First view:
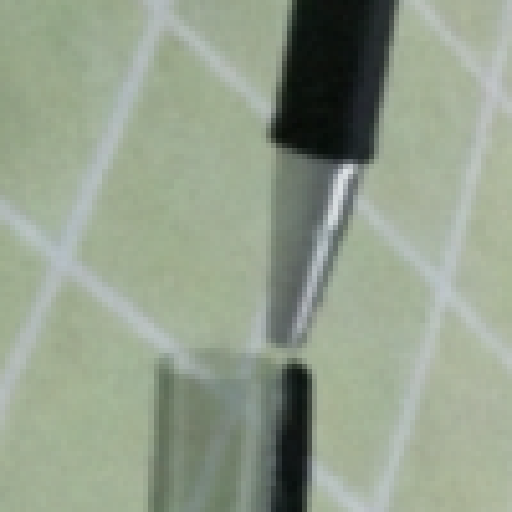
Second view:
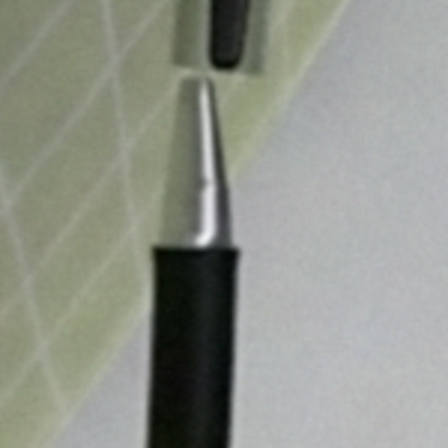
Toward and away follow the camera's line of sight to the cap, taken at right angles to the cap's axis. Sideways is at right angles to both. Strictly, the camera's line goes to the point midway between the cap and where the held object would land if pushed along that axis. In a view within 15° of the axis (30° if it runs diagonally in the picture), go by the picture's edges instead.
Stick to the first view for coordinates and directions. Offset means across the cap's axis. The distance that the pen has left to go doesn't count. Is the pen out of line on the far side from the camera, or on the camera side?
On the far side from the camera, 5 mm.
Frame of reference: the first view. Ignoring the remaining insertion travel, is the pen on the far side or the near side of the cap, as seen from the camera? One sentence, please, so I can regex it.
It is on the far side.
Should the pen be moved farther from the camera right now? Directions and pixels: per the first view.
No
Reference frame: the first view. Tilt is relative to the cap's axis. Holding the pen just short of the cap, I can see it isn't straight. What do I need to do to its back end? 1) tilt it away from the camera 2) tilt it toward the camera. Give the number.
1
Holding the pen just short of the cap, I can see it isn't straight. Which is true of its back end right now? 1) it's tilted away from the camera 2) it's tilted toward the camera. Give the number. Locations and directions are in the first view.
2
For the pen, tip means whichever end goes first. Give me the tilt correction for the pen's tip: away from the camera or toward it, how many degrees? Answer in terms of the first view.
Toward the camera, 2°
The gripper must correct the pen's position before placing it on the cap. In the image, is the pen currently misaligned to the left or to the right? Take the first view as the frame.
To the right
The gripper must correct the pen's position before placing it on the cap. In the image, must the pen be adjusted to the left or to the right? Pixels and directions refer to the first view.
To the left
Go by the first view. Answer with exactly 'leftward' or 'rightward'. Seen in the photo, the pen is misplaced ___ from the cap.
rightward
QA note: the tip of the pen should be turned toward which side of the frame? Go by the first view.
Right
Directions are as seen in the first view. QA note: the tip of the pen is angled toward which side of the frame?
Left
